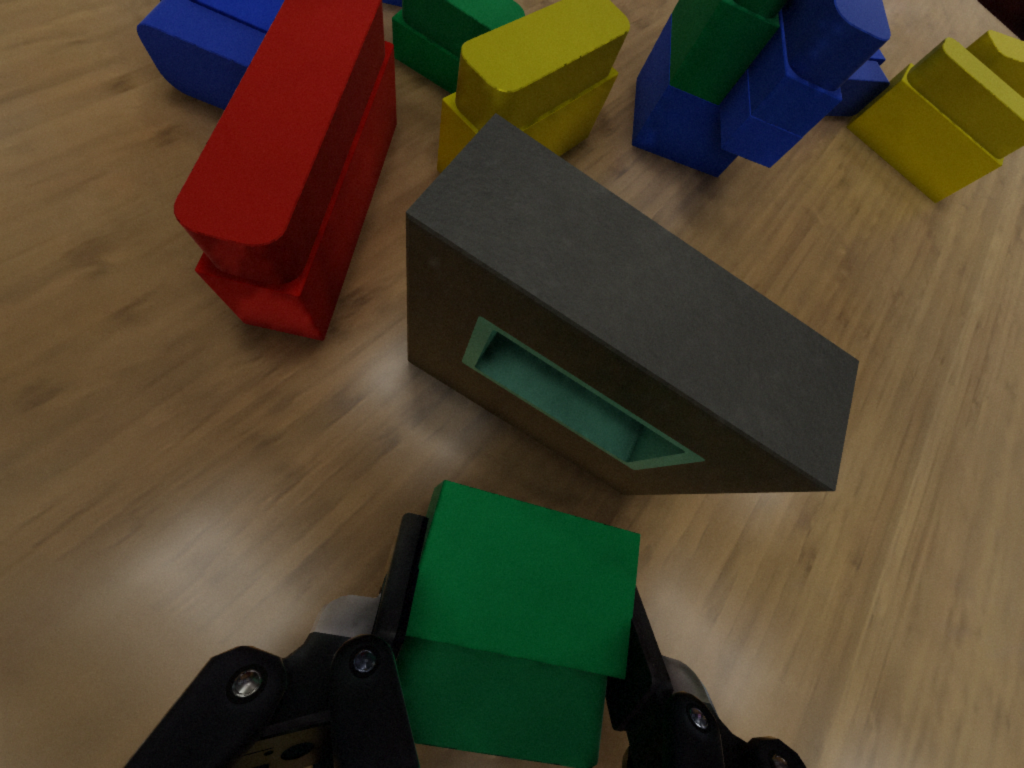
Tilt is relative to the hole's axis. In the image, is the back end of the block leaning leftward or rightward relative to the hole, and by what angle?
Rightward, 15°

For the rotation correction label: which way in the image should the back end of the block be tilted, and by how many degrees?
Left, 15°

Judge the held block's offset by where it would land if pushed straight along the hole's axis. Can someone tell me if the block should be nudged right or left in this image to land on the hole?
It should be nudged left.

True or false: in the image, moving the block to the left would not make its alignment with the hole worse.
True

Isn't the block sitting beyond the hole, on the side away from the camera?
Yes

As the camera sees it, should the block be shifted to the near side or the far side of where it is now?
the near side
